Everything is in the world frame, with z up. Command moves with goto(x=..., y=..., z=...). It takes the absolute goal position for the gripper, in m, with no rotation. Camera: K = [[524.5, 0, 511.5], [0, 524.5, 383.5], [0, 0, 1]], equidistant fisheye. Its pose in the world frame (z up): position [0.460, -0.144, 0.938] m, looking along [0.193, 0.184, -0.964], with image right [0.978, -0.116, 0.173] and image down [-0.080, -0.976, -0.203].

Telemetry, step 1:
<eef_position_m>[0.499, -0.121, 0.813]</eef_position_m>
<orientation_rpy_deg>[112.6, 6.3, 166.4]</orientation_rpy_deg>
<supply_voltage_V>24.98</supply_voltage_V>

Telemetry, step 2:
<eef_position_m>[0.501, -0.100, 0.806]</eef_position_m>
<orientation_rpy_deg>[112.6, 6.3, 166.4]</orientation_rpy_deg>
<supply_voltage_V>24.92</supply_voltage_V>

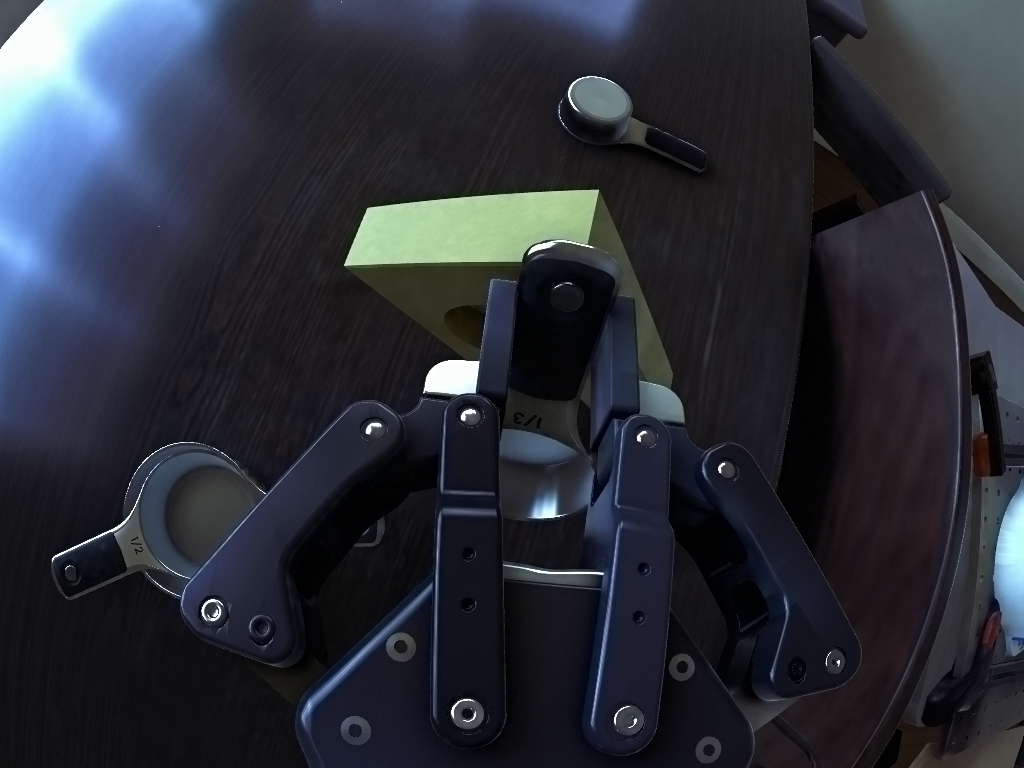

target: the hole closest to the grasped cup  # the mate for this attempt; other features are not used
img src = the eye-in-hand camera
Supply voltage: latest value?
24.92 V
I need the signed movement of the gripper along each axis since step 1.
[0.002, 0.021, -0.007]
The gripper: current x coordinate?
0.501 m
